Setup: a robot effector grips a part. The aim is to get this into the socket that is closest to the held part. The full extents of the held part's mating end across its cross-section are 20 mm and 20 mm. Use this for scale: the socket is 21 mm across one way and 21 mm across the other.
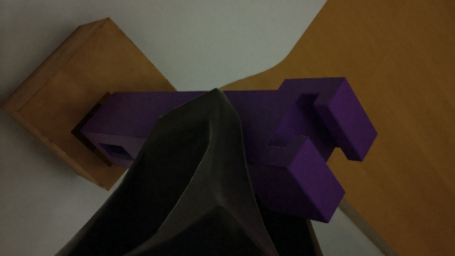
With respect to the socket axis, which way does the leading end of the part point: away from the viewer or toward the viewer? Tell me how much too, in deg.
toward, 8.4 degrees

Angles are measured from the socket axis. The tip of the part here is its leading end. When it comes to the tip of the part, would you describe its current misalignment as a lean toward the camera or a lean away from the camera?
Toward

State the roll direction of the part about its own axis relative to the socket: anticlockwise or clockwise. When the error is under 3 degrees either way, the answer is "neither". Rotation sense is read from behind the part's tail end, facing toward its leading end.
neither

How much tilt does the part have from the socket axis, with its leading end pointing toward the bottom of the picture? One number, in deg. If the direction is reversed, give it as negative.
+4.1

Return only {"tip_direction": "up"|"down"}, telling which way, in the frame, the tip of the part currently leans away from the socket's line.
{"tip_direction": "down"}

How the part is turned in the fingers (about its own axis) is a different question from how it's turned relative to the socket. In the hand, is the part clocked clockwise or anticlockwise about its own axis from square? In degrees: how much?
clockwise, 1.5 degrees
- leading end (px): (112, 128)
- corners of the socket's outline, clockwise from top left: (107, 91), (144, 127), (110, 167), (70, 132)
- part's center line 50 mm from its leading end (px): (192, 136)
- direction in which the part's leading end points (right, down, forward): [-0.66, -0.04, 0.75]
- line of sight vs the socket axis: 20.0 degrees
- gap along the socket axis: 2.3 mm
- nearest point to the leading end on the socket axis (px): (111, 130)
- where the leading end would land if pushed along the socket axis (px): (110, 128)
